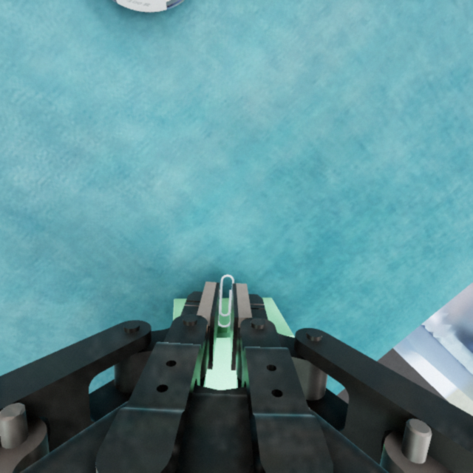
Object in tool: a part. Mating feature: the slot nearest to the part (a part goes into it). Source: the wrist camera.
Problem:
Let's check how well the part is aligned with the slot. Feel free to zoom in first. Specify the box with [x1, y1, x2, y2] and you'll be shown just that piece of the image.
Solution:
[170, 260, 270, 360]
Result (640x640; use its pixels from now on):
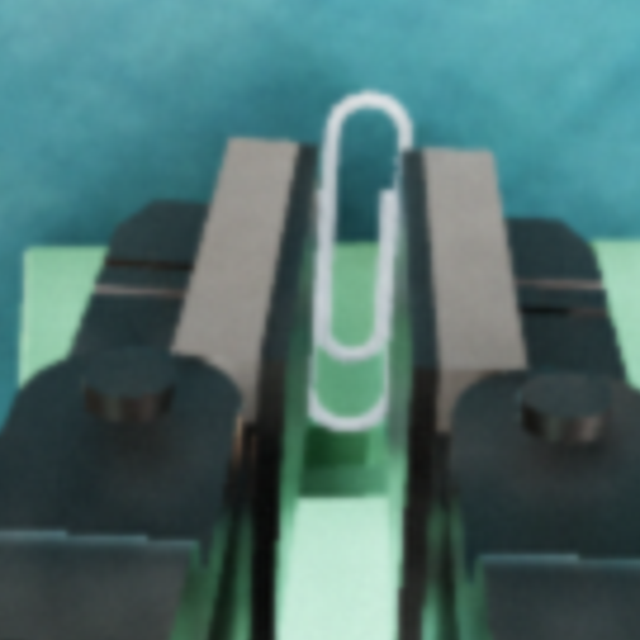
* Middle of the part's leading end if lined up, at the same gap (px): (306, 439)
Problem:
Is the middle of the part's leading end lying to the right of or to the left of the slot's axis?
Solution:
Right
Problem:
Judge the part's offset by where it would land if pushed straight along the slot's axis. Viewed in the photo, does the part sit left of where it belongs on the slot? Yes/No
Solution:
No
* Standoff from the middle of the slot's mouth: 0.6 mm
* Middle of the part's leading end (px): (346, 430)
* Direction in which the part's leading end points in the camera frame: [-0.06, 0.96, 0.27]
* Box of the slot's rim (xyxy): [223, 424, 390, 470]
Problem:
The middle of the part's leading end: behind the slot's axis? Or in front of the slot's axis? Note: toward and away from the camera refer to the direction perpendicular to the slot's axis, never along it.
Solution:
Behind
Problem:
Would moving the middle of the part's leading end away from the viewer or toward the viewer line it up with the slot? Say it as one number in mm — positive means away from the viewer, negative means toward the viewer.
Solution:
-1.6
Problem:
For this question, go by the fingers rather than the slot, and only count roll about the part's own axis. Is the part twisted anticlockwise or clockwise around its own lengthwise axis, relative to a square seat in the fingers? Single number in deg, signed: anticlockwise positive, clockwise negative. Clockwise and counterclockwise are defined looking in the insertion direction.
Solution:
1
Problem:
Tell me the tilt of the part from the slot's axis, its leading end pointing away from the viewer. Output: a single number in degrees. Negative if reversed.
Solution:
1
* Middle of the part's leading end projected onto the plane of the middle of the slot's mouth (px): (346, 437)
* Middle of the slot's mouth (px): (306, 446)
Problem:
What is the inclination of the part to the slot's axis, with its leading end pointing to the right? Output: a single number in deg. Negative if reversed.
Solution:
1
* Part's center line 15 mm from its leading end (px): (355, 253)
